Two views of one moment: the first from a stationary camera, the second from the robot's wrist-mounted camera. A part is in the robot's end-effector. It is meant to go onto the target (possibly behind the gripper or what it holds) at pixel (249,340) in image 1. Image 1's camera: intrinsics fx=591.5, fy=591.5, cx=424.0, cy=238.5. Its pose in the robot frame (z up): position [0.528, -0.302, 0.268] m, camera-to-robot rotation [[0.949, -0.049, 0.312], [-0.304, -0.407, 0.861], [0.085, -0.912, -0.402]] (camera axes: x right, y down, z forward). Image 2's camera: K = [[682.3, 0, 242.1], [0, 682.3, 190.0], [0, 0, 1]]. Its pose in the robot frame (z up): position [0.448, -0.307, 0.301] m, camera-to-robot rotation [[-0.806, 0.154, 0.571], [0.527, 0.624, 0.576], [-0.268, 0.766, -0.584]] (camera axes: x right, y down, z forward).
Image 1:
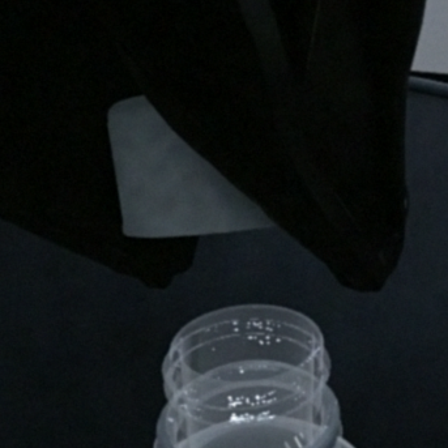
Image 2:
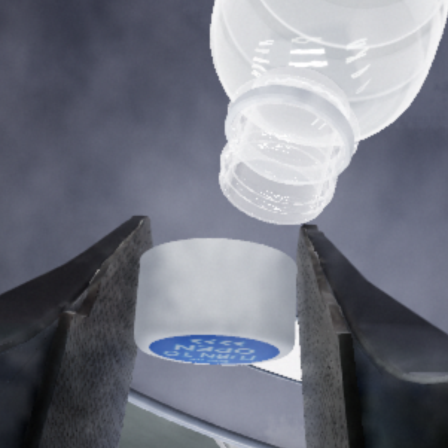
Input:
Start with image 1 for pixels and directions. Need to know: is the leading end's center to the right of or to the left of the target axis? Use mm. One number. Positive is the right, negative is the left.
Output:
+0.3
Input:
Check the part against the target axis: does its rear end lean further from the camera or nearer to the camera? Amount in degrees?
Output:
17 deg further
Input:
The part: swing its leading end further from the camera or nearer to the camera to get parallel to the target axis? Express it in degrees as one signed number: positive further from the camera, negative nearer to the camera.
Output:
+17
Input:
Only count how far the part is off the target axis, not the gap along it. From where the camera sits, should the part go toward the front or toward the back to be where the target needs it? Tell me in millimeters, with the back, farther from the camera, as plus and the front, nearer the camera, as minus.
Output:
+8.1 mm
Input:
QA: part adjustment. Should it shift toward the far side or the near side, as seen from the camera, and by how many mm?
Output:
Far side, 8.1 mm
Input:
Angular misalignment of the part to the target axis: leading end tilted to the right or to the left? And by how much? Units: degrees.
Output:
5 deg right
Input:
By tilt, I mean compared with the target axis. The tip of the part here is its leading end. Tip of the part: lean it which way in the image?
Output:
Left
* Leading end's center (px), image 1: [246, 218]
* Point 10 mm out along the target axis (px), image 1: [247, 288]
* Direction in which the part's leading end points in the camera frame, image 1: [0.09, 0.98, 0.15]
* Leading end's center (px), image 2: [218, 267]
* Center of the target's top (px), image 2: [270, 193]
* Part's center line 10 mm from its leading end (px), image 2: [215, 316]
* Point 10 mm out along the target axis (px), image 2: [259, 228]
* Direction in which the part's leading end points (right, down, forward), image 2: [0.03, -0.90, 0.44]
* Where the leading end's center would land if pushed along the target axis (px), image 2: [251, 170]
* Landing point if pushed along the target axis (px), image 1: [252, 368]
